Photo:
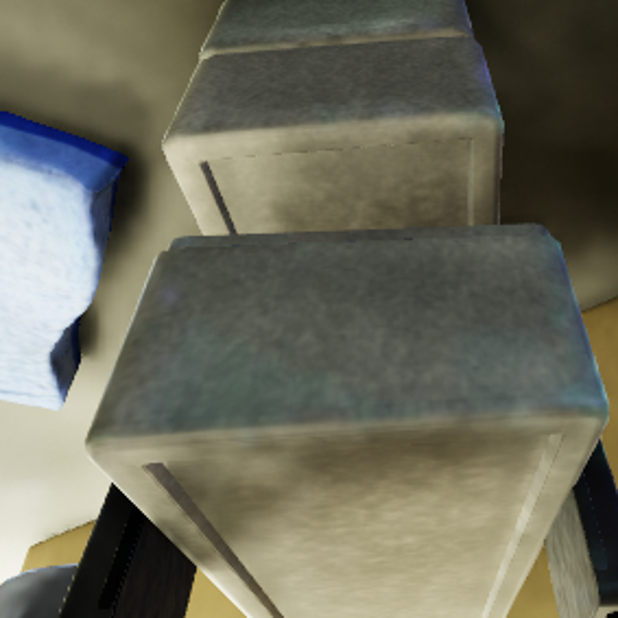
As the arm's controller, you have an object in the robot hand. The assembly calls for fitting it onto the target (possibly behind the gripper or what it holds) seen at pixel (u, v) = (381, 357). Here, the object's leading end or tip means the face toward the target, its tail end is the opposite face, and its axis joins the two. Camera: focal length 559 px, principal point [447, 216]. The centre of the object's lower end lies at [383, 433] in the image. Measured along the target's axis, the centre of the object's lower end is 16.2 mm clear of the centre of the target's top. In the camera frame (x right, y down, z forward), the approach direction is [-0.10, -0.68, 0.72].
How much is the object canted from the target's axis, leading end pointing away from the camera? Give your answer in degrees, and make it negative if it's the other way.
-1
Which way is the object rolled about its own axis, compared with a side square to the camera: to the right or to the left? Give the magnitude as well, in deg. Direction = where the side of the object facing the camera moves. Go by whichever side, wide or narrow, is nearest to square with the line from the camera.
left, 2°
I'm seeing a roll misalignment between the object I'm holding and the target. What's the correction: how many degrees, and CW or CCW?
4° CCW
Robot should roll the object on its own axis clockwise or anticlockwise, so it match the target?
anticlockwise
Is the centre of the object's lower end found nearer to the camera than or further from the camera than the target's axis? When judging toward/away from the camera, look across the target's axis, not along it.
further
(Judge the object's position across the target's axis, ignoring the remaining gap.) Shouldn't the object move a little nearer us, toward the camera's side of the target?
Yes
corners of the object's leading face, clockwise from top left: [164, 230], [550, 217], [480, 523], [303, 537]
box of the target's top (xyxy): [149, 106, 506, 481]
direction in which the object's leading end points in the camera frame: [-0.09, -0.70, 0.71]
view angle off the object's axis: 65°
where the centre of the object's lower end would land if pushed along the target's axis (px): [382, 366]
